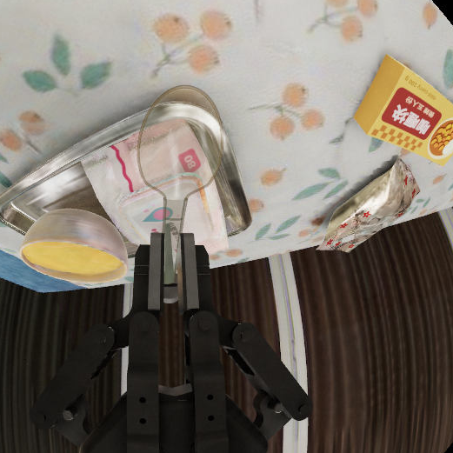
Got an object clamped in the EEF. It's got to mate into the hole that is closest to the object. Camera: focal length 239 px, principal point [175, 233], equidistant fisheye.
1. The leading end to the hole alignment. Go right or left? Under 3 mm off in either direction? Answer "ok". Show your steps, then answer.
Leading end at [166, 283], hole at [169, 285]
Gap along the axis ≈ 1.6 mm
Pushed straight in, it lands at [166, 284]
Its miss has a component of 3.0 px left
Scale that way ≈ 1.41 px/mm
Offset = 3.0 / 1.41 = 2.1 mm
Final answer: ok
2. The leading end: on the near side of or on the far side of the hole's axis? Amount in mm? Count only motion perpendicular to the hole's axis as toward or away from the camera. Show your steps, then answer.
Leading end at [166, 283], hole at [169, 285]
Gap along the axis ≈ 1.6 mm
Pushed straight in, it lands at [166, 284]
Its miss has a component of 0.4 px to the far side
Scale that way ≈ 1.34 px/mm
Offset = 0.4 / 1.34 = 0.3 mm
Final answer: Far side, 0.3 mm
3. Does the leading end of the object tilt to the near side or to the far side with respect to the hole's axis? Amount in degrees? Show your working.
If it were straight, the object would be seen about 17° from end-on
It's seen about 24° from end-on
Its rear end leans 24 - 17 = 7° to the far side, so its leading end points to the near side
Final answer: Near side, 7°
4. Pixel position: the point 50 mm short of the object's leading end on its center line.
[170, 245]
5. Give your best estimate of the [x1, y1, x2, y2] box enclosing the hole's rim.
[161, 283, 177, 286]
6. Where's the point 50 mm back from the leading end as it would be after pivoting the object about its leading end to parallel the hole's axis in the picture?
[169, 255]
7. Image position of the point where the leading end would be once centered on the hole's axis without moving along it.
[169, 284]
